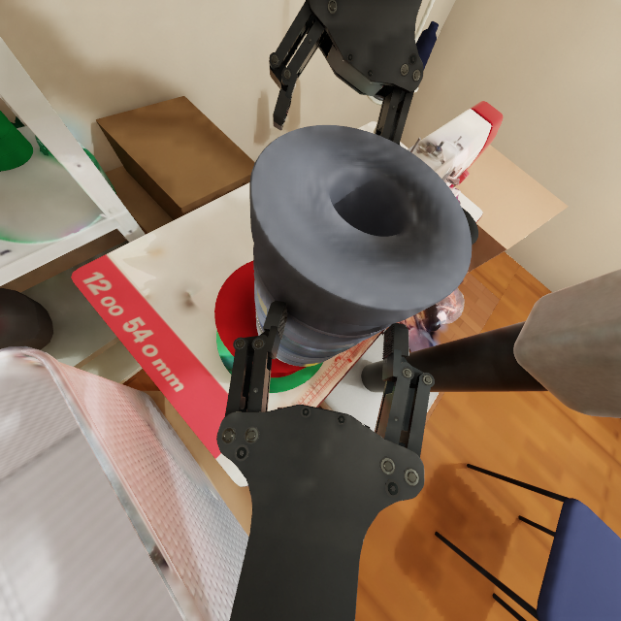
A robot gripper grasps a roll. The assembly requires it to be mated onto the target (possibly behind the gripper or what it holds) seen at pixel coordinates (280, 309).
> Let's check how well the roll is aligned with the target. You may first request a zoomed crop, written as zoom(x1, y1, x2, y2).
zoom(140, 170, 500, 530)
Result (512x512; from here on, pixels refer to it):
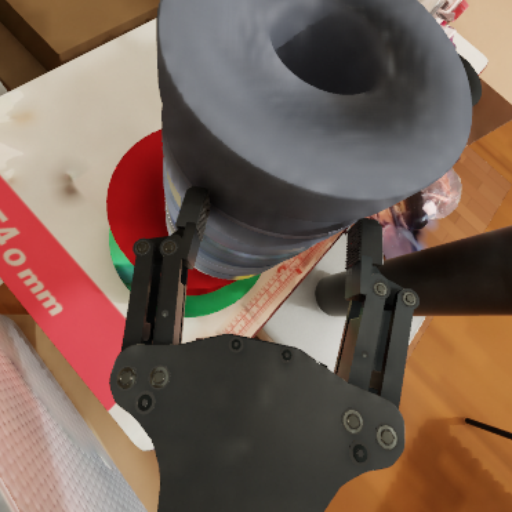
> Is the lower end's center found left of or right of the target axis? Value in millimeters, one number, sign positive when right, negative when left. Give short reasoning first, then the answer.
Lower end at (231, 214), target at (200, 197)
Gap along the axis ≈ 6.9 mm
Pushed straight on, it lands at (230, 216)
Its miss has a component of 34.9 px right
Scale that way ≈ 1.03 px/mm
Offset = 34.9 / 1.03 = 33.9 mm
=> +33.9
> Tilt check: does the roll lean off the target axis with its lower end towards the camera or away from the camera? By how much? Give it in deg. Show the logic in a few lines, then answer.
If it were straight, the roll would be seen about 20° from end-on
It's seen about 22° from end-on
Its tail end leans 22 - 20 = 2° away from the camera, so its lower end points towards the camera
=> towards, 2°
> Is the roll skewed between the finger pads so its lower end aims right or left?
left
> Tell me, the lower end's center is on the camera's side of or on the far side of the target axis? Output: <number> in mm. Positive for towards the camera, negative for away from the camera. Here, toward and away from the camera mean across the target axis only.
+7.0
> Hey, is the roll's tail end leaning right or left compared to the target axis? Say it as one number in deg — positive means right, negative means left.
0
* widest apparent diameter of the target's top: 177 px
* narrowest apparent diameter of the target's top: 164 px
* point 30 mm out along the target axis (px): (202, 186)
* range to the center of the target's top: 31.0 cm
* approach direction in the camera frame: [-0.20, 0.34, 0.92]
